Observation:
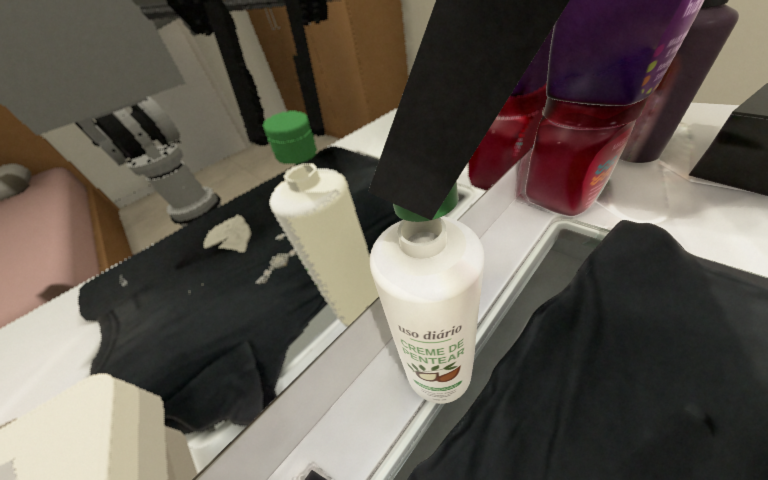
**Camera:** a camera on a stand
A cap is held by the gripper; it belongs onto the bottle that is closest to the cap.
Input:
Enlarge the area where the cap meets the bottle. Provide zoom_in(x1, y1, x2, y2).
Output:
zoom_in(360, 150, 480, 270)
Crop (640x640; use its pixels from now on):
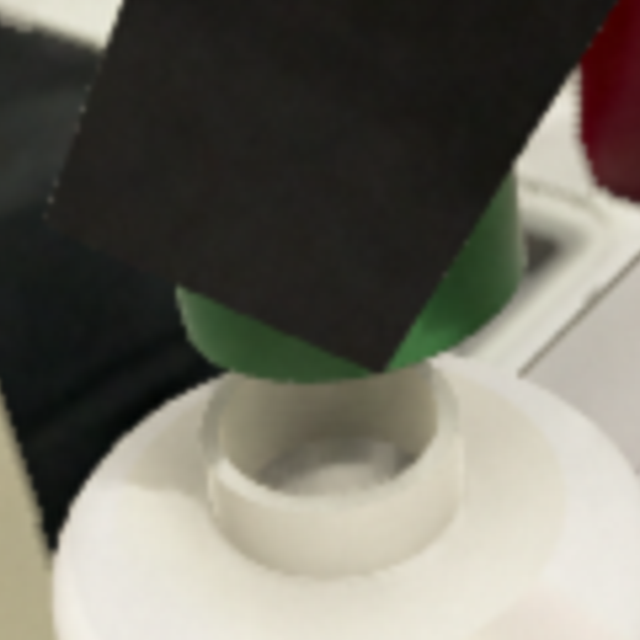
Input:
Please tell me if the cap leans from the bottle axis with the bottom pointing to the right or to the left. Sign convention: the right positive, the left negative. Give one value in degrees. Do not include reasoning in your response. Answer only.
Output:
5
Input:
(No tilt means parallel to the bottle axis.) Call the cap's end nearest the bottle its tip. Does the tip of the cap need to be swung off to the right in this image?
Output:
No.
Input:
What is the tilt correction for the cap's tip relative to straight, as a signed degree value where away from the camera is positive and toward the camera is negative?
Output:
+7°
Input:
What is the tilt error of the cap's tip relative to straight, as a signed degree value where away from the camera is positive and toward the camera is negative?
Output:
-7°
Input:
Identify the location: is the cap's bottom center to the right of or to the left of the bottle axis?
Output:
Right
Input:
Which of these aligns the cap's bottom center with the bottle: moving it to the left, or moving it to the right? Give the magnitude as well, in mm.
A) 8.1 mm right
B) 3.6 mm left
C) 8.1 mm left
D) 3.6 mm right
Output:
B
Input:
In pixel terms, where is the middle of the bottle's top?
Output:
(326, 418)
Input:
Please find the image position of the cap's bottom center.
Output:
(351, 286)
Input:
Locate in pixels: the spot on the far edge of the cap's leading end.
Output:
(343, 207)
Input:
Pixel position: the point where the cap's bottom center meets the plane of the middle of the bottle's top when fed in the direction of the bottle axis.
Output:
(361, 400)
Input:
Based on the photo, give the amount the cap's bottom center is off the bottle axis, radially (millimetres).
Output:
4.2
